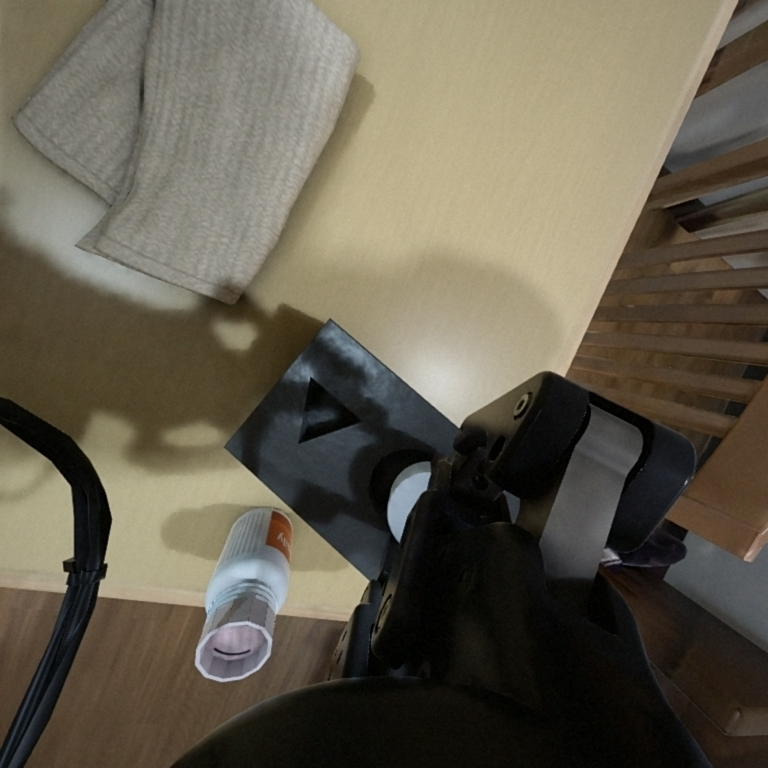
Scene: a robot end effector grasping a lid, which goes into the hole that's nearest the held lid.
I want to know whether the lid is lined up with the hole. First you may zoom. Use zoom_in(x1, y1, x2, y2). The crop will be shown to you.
zoom_in(320, 400, 560, 640)
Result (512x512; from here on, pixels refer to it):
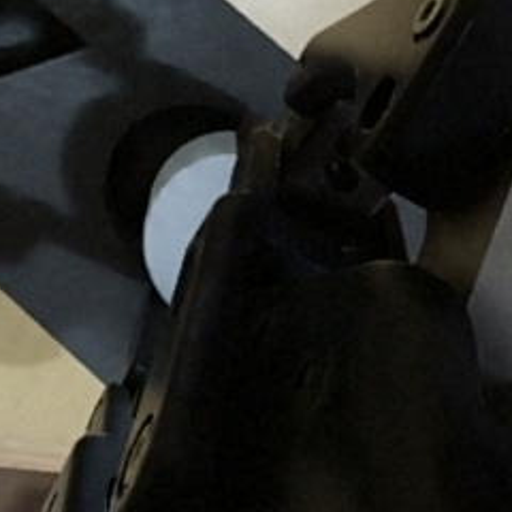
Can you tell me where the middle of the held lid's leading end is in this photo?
[233, 215]
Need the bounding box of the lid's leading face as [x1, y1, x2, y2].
[149, 130, 321, 299]
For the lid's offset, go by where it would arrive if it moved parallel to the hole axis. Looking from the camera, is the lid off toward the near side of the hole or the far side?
Far side
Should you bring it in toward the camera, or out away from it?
In toward the camera
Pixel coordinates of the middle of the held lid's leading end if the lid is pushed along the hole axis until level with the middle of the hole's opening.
[231, 205]
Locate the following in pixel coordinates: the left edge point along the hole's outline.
[103, 198]
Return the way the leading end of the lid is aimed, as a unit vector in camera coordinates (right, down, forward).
[0.12, -0.02, 0.99]
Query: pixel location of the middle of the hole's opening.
[190, 191]
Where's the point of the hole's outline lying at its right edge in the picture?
[279, 185]
